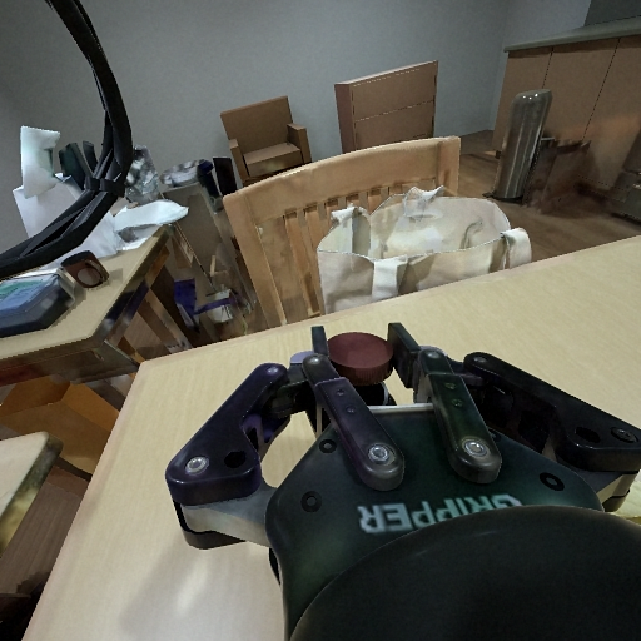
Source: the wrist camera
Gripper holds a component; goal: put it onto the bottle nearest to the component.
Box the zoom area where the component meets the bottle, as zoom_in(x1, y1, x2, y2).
zoom_in(260, 310, 420, 470)
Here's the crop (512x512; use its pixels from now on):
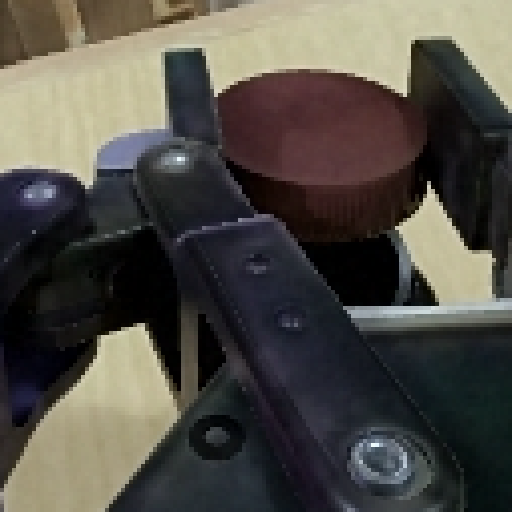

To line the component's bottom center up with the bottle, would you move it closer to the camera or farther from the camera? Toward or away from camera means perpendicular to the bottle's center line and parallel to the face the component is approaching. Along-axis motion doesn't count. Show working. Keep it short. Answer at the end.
Bottom at x=311, y=170, bottle at x=319, y=266
Gap along the axis ≈ 21.5 mm
Pushed straight on, it lands at x=322, y=238
Its miss has a component of 27.3 px farther from the camera
Scale that way ≈ 4.36 px/mm
Offset = 27.3 / 4.36 = 6.3 mm
Answer: closer

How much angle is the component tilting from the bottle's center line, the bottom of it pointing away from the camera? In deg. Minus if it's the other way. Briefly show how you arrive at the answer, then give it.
If it were straight, the component would be seen about 39° from end-on
It's seen about 56° from end-on
Its top leans 56 - 39 = 17° farther from the camera, so its bottom points closer to the camera
Answer: -17

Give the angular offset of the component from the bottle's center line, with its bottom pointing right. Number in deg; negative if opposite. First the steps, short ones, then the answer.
Bottom at x=311, y=170
10 mm back along its center line: x=314, y=123
If it were straight, that would be at x=306, y=134
The difference has a component of 10.0 px right
At about 5.67 px/mm, that's 10.0 / 5.67 = 1.8 mm
Its top leans asin(1.8 / 10) = 10° that way, so its bottom points left
Answer: -10
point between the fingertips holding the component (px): x=302, y=89
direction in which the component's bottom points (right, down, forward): [0.01, 0.90, 0.43]
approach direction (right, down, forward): [0.19, 0.73, 0.66]
